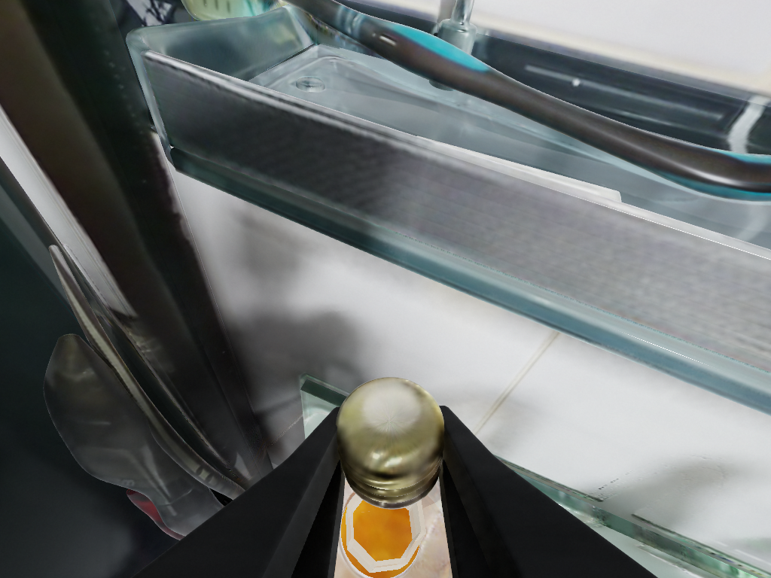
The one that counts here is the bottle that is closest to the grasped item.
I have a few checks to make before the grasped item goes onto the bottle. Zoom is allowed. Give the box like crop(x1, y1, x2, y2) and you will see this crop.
crop(190, 258, 510, 578)
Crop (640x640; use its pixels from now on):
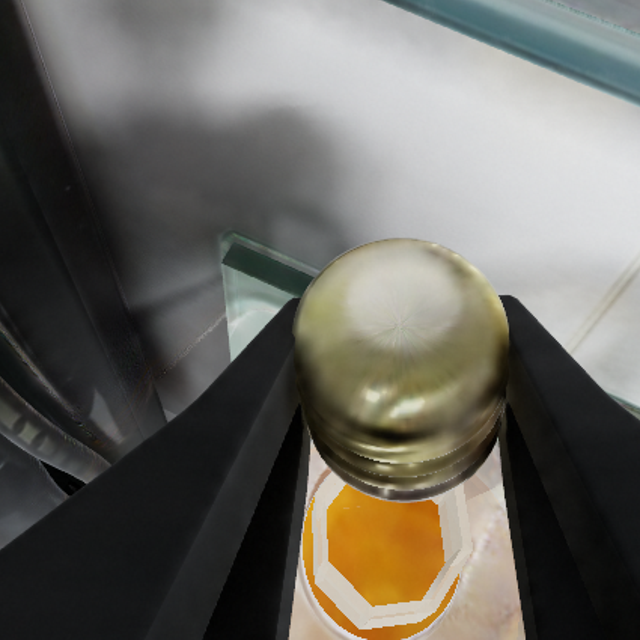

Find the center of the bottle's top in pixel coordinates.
[394, 519]

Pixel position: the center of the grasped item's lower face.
[404, 390]

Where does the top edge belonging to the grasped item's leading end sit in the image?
[403, 298]

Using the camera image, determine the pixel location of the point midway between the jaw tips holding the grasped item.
[403, 329]

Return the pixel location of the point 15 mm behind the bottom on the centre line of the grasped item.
[403, 341]

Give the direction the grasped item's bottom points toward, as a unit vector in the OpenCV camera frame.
[0.01, 0.73, 0.69]

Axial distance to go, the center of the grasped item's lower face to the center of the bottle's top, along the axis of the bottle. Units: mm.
Can't tell exactly from nearly end-on: probably 1 to 15 mm. A look from the side would help.

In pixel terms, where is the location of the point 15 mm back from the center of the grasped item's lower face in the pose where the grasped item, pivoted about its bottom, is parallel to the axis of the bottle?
[419, 351]

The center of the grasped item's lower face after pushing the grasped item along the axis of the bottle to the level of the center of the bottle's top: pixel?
[393, 417]

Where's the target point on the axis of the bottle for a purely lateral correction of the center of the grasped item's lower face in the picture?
[405, 499]

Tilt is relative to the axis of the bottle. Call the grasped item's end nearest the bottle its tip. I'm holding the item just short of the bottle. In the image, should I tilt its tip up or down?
Up

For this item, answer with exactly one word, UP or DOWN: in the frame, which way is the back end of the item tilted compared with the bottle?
UP

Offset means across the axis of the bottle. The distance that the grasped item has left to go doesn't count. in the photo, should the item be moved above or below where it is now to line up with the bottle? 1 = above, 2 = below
2

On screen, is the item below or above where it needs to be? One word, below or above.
above

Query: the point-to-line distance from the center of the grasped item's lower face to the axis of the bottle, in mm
13.7 mm
